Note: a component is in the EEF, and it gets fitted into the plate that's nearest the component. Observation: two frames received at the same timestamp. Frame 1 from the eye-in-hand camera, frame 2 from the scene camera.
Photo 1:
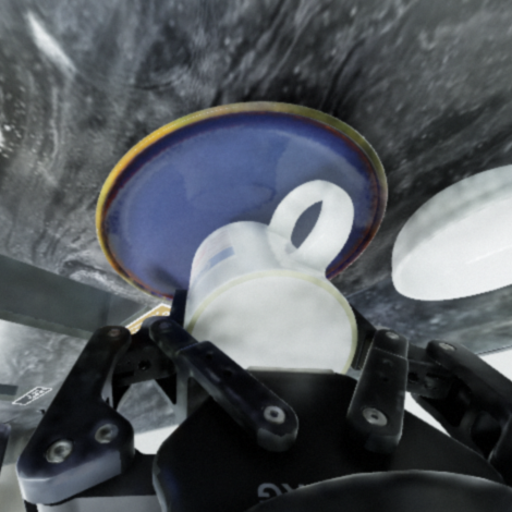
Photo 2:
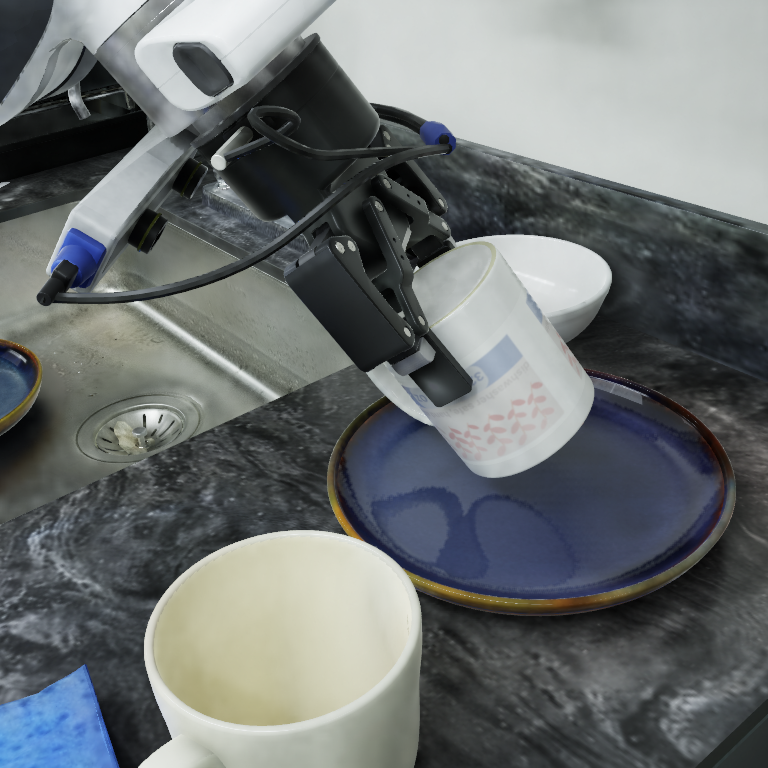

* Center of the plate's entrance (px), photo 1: [239, 247]
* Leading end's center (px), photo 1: [244, 273]
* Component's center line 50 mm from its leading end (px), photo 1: [254, 304]
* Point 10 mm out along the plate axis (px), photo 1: [240, 256]
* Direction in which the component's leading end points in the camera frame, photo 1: [-0.02, -0.37, 0.93]
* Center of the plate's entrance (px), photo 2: [525, 461]
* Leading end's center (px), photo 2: [528, 423]
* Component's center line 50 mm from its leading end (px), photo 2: [478, 356]
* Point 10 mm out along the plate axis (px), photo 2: [525, 447]
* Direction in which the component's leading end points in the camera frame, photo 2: [0.59, 0.71, 0.39]
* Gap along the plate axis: 24.8 mm
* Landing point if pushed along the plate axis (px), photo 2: [528, 460]
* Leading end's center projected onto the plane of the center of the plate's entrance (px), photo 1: [240, 248]
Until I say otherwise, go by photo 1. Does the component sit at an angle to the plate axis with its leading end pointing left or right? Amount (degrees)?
Left, 4°
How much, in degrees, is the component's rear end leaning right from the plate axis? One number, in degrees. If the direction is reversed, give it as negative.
4
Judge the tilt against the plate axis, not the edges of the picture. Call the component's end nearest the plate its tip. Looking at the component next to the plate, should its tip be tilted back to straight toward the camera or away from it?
Its tip should be tilted back toward the camera.
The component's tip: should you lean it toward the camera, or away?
toward
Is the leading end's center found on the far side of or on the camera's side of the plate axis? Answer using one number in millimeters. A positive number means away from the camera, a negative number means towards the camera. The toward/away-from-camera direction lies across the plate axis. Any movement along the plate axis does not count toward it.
1.7
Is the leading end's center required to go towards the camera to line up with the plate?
Yes
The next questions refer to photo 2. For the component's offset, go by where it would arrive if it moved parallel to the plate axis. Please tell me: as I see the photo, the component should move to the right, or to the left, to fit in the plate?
To the left
